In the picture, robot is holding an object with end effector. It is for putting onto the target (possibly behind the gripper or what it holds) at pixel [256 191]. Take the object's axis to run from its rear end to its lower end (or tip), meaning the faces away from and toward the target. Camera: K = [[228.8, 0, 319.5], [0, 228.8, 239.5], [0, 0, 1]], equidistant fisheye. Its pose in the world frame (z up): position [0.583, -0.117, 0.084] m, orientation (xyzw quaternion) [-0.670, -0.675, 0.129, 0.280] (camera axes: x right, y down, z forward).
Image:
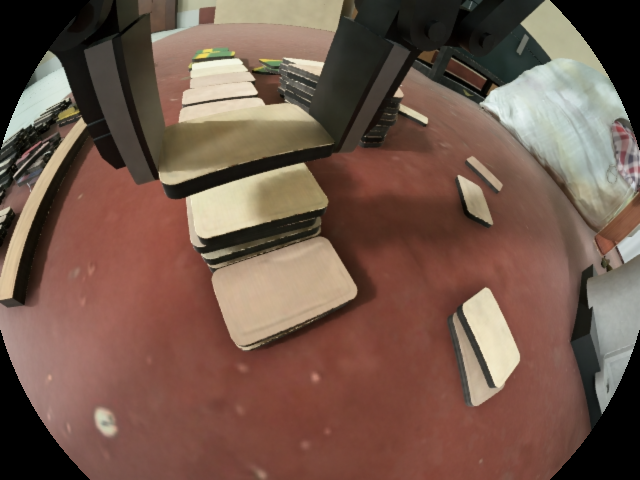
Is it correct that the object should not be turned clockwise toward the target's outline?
No

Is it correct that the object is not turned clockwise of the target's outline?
Yes

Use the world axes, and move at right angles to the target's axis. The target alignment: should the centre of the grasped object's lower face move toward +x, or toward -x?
-x

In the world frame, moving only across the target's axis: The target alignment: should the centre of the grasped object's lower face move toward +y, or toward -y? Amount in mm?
+y, 3.9 mm

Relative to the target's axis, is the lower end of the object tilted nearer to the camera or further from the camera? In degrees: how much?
0°

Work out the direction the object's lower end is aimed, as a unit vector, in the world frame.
[0.01, -0.01, -1.00]

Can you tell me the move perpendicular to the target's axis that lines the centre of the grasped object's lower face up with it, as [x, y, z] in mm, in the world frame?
[-3.2, 3.9, 0.0]

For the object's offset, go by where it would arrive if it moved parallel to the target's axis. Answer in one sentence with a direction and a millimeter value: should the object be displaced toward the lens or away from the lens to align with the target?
It should be displaced 2.5 mm away from the lens.

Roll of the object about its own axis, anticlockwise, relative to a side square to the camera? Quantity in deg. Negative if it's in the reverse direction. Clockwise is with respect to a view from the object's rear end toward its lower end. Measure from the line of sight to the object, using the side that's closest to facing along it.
20

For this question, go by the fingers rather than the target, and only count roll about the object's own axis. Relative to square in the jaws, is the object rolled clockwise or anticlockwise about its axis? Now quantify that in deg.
anticlockwise, 10°

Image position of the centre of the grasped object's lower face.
x=242, y=144

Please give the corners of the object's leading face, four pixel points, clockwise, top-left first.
x=157, y=143, x=291, y=113, x=337, y=155, x=167, y=205

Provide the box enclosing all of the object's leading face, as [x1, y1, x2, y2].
[157, 113, 337, 205]

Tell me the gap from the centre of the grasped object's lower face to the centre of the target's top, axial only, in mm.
21.7 mm

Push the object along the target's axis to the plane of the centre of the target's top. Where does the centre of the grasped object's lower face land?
x=244, y=196
